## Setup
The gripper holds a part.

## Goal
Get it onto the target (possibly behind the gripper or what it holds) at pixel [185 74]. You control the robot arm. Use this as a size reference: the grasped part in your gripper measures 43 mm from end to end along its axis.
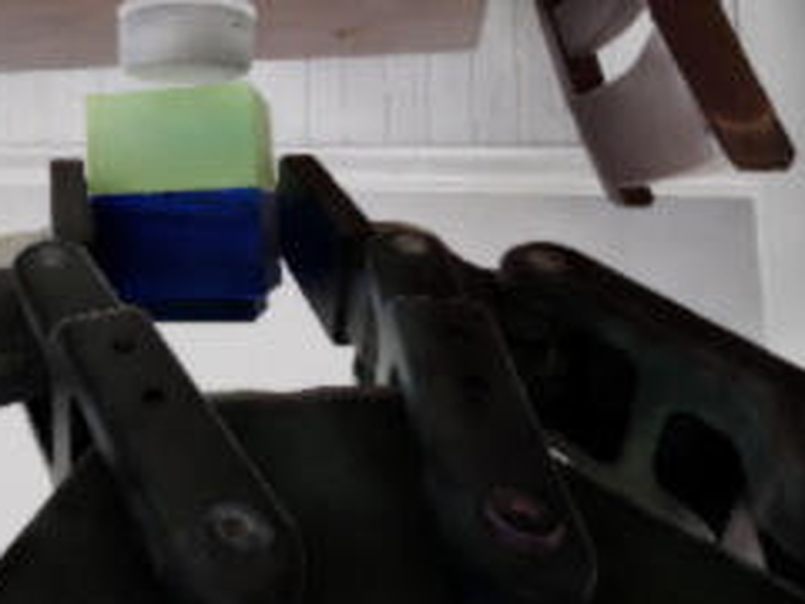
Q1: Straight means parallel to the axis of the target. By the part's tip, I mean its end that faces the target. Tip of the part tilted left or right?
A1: Left
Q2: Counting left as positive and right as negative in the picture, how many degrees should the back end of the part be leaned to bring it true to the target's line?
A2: 4°
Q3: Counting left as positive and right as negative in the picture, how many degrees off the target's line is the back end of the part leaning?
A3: -4°
